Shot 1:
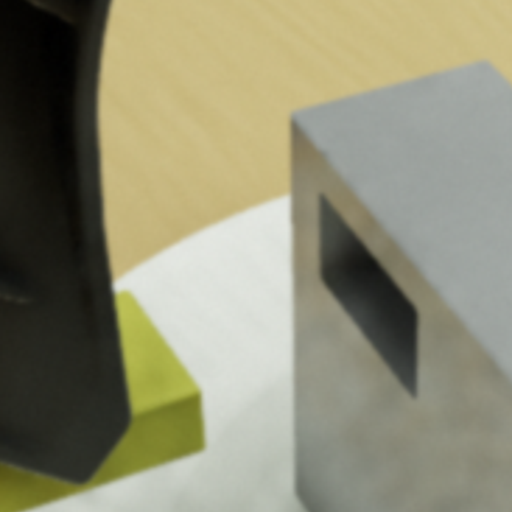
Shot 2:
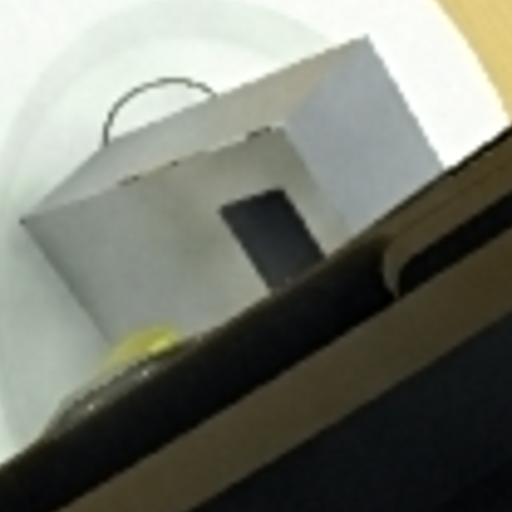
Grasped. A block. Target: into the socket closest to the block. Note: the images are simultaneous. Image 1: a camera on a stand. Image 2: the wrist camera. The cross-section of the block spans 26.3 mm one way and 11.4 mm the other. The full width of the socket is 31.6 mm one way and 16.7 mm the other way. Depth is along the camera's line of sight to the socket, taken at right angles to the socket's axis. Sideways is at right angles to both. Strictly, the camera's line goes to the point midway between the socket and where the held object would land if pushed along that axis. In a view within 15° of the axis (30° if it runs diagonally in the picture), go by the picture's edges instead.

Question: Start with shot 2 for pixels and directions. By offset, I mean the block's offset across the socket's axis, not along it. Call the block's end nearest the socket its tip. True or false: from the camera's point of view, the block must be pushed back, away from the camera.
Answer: False
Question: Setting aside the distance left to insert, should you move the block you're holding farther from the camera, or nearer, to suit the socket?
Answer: Nearer
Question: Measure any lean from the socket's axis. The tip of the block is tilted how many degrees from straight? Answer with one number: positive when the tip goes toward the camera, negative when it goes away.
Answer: +2°
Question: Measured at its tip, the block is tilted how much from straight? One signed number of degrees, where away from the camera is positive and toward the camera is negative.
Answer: -2°
